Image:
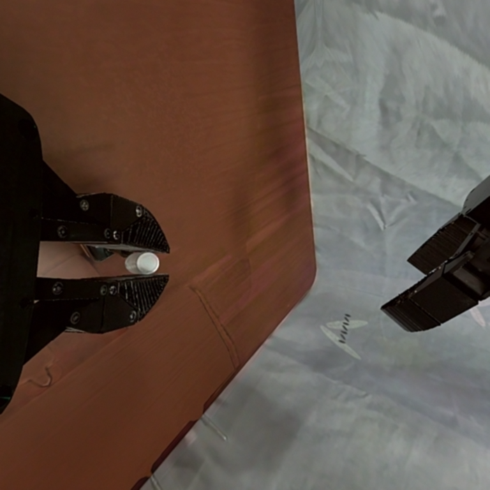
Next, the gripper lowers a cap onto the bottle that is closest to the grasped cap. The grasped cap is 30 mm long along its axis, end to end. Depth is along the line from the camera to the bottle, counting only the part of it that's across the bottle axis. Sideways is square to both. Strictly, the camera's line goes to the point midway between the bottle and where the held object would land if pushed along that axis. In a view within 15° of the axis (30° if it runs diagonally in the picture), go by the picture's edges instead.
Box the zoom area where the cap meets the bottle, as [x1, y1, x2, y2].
[80, 220, 180, 320]
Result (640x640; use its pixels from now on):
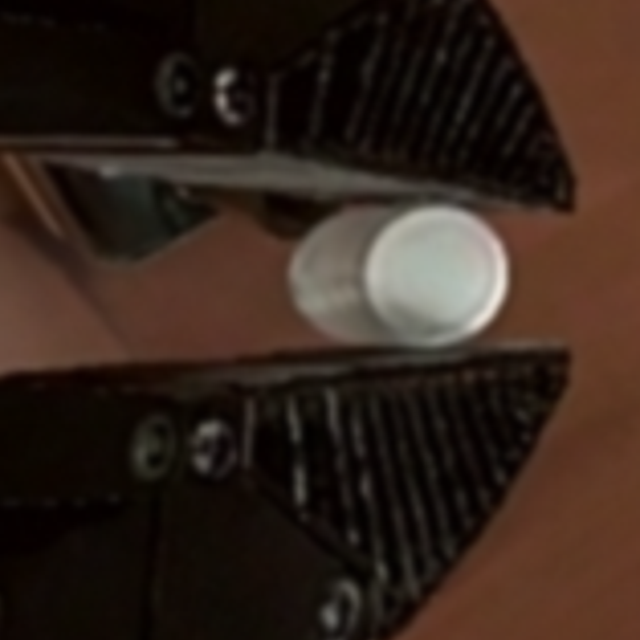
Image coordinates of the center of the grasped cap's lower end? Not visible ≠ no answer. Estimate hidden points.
[361, 276]
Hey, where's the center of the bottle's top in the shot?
[298, 196]
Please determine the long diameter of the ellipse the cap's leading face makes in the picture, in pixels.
139
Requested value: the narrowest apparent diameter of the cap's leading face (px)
130
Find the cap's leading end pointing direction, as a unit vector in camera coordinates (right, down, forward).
[-0.61, 0.06, 0.79]
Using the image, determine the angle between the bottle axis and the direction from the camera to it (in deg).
26
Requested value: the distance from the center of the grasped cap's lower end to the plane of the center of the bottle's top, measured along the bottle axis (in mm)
15.8
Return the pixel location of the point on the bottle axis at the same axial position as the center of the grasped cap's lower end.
[355, 221]
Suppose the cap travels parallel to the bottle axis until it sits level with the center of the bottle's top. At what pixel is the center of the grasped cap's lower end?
[305, 248]
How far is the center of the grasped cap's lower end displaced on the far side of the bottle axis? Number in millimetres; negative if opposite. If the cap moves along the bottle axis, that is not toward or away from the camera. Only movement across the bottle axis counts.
4.3
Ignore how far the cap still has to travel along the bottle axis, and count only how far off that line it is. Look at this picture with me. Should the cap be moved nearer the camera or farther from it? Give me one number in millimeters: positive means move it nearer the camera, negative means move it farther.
+4.3 mm
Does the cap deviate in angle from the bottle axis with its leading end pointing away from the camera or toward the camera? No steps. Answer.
away
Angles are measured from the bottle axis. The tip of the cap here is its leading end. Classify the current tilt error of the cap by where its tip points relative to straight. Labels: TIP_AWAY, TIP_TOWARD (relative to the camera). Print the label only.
TIP_AWAY
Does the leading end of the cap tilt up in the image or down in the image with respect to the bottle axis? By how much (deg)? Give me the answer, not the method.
7° down
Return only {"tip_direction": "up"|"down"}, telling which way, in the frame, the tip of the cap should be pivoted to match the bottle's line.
{"tip_direction": "up"}
